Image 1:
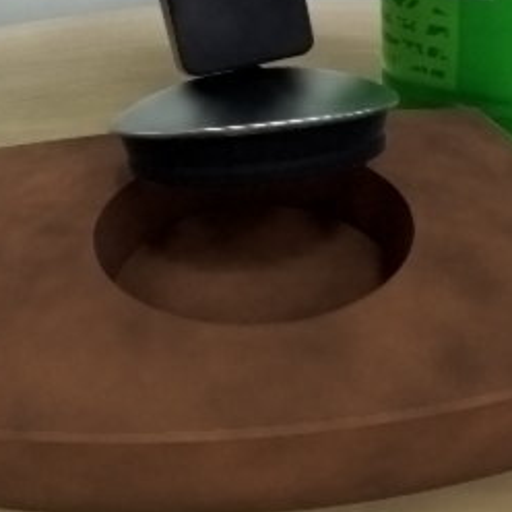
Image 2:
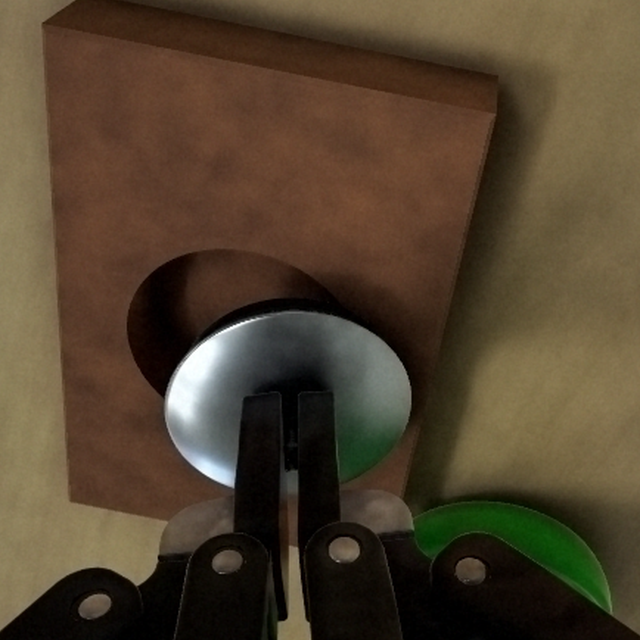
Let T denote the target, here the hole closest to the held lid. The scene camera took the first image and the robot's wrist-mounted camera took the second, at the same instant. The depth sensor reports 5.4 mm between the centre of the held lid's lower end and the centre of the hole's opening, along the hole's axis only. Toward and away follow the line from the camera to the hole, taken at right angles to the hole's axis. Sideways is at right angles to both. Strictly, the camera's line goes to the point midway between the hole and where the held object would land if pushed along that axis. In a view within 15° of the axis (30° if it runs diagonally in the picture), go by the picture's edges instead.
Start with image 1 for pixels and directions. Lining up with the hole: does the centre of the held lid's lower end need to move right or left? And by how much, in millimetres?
left, 1.3 mm
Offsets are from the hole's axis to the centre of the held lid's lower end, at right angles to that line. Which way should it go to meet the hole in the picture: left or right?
Left
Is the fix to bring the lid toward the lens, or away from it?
Toward the lens, 11.8 mm.
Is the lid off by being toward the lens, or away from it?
Away from the lens, 11.8 mm.
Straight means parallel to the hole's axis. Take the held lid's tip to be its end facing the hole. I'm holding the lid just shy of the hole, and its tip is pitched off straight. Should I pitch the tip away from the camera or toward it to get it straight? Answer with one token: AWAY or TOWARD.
AWAY
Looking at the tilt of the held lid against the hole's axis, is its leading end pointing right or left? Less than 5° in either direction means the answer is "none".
none
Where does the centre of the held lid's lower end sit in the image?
[257, 150]
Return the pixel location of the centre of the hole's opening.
[252, 211]
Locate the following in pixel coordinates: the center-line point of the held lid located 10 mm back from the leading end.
[250, 94]
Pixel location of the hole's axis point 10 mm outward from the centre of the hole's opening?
[249, 155]
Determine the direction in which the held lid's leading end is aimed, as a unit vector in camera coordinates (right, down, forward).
[0.14, 0.94, 0.31]
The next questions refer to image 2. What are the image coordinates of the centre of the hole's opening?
[243, 349]
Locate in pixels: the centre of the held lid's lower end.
[289, 383]
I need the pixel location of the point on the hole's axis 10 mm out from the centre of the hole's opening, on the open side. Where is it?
[231, 379]
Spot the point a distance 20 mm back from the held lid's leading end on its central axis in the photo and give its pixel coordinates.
[291, 451]
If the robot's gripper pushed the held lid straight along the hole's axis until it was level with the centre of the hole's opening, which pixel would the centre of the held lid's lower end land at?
[295, 367]
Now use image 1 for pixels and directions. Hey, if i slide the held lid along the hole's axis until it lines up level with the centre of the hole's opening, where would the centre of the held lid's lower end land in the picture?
[258, 177]
